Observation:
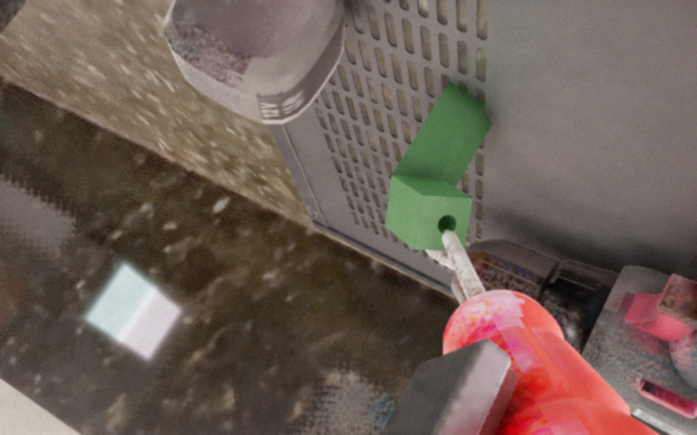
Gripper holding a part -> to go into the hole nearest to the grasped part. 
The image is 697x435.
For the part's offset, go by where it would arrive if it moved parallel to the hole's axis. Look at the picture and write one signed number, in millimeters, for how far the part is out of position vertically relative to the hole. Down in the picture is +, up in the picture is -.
+2 mm
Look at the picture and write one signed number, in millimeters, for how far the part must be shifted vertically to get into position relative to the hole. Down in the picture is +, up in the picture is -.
-2 mm
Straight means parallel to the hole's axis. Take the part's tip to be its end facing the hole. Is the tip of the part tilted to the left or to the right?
The tip is tilted to the right.
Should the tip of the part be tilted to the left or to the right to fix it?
The tip should be tilted to the left.
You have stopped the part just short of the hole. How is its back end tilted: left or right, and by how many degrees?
Left, 17°
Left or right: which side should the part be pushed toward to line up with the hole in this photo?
right
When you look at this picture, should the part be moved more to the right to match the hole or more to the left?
right
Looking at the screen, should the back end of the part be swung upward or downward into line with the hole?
downward
